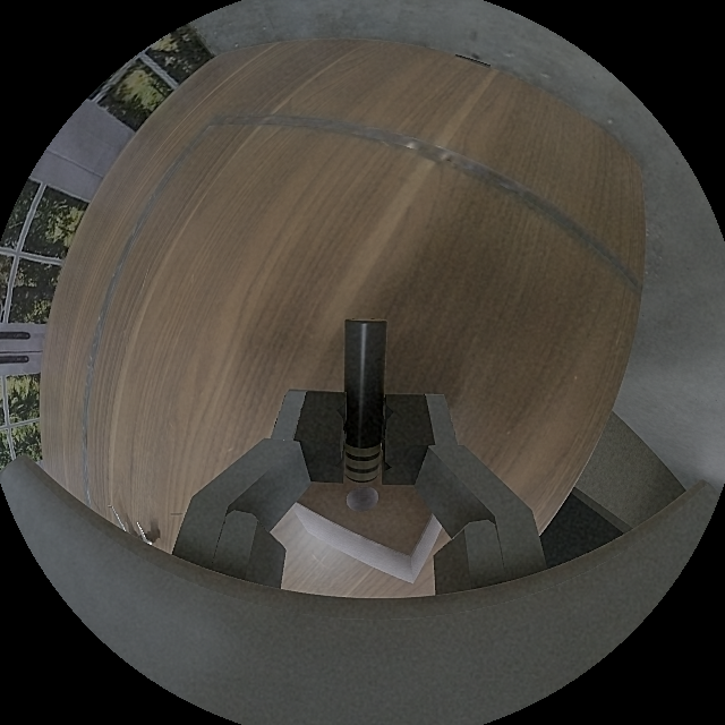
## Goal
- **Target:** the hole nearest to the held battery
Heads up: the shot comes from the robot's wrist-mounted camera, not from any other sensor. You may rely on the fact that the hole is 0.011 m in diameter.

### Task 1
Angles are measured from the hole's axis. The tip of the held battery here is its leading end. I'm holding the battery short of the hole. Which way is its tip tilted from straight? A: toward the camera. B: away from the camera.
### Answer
A

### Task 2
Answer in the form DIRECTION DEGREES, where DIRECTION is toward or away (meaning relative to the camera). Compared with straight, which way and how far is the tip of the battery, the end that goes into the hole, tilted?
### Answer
toward 9

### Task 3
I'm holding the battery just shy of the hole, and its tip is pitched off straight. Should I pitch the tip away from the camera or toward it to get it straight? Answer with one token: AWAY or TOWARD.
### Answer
AWAY

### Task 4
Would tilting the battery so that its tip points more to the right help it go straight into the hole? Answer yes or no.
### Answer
yes

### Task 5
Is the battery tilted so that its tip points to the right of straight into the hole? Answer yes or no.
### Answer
no

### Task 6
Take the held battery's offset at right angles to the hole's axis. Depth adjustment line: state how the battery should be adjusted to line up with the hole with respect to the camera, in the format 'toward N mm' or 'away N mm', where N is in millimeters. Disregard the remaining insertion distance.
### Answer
away 3 mm

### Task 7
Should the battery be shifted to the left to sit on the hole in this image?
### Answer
Yes
